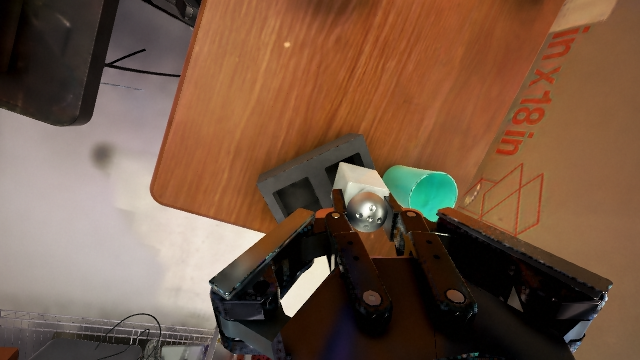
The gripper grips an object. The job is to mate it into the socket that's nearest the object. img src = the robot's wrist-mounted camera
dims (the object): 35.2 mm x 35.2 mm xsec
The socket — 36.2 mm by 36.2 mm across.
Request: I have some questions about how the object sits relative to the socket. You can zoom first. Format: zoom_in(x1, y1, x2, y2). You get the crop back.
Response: zoom_in(260, 100, 440, 280)
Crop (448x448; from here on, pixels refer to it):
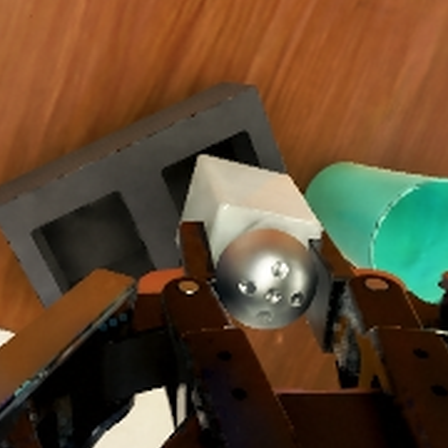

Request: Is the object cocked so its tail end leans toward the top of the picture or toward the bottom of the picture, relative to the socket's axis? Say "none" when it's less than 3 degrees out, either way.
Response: none

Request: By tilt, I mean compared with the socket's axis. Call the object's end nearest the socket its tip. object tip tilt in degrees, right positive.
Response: 12

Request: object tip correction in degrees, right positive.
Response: -12

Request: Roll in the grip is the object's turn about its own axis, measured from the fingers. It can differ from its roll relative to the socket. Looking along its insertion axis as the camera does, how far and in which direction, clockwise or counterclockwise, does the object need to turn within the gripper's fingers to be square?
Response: It needs to turn 15° counterclockwise in the fingers.

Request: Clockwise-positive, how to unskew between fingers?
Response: -15°

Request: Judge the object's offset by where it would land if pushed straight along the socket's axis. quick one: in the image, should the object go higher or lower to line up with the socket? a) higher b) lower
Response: a

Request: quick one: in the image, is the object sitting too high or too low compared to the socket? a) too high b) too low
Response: b

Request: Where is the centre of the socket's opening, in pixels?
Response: (220, 191)

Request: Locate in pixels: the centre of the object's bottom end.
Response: (232, 209)

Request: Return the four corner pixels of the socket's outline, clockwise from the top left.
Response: (159, 169), (246, 128), (278, 212), (195, 252)

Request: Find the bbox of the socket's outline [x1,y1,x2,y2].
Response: [159, 128, 278, 252]

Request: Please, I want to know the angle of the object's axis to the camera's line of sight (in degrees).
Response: 17 degrees

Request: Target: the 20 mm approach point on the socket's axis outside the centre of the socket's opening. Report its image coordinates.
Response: (238, 204)

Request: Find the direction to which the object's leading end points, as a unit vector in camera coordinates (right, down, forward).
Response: [0.02, -0.24, 0.97]

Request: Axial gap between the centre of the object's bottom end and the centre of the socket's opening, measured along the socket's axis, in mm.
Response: 6.4 mm

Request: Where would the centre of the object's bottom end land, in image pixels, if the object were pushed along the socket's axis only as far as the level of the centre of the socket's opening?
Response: (226, 205)

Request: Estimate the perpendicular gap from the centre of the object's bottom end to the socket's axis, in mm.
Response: 5.8 mm
